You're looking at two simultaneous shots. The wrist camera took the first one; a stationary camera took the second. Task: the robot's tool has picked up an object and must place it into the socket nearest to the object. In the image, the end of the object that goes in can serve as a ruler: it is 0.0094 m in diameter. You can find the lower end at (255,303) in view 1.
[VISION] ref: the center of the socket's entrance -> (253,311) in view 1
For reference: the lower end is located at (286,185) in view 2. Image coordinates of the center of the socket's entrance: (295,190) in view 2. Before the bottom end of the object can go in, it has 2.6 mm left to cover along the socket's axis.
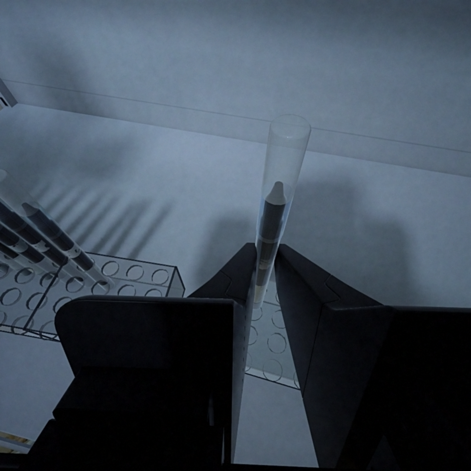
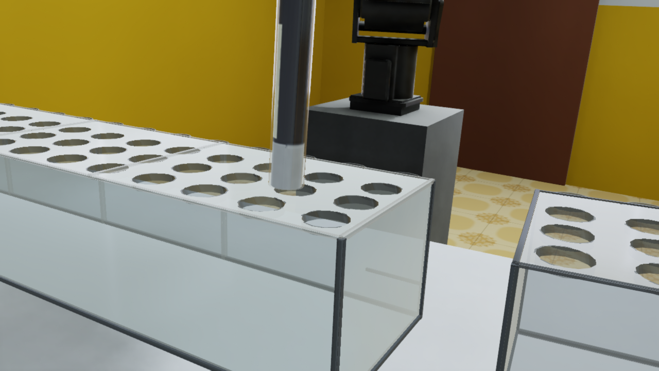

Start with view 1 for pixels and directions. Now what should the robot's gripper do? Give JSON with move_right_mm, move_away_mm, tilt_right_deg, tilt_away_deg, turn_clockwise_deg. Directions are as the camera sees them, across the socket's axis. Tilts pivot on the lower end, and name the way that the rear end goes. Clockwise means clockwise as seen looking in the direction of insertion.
{"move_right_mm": 0.4, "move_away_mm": -4.9, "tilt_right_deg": 1, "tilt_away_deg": 0, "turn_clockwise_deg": 0}
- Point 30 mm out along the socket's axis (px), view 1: (257,296)
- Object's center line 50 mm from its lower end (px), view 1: (261,271)
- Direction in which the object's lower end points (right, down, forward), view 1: [0.00, 0.55, 0.84]
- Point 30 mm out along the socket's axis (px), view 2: (299,79)
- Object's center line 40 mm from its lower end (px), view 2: (294,29)
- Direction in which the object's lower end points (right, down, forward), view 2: [-0.08, 0.95, 0.30]
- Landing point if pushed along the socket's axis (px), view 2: (285,194)
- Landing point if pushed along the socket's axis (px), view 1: (254,304)
